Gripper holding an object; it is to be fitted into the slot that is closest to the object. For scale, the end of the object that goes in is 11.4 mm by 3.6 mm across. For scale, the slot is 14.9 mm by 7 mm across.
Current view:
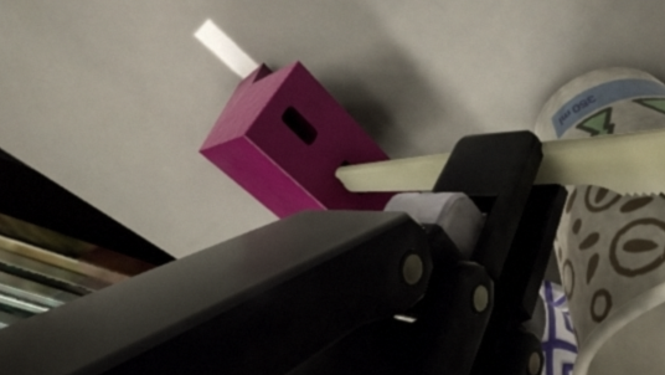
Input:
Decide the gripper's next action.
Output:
Tilt the object's tail end 4° up in the image, pivoting on its leading end. Turn it 5° counterclockwise, as seen from its tail end. Move the object 5.4 mm away from the camera. Then slide it straight in.
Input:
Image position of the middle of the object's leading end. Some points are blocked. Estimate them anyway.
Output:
(342, 179)
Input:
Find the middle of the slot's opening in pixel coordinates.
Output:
(353, 178)
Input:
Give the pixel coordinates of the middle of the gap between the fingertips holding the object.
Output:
(512, 163)
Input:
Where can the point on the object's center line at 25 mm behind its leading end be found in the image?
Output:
(393, 176)
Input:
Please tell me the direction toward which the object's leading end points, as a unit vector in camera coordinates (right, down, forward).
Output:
[-0.69, 0.08, 0.72]
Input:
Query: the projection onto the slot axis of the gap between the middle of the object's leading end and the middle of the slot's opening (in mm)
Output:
0.3 mm
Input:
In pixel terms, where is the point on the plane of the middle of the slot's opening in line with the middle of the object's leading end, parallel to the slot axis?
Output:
(342, 179)
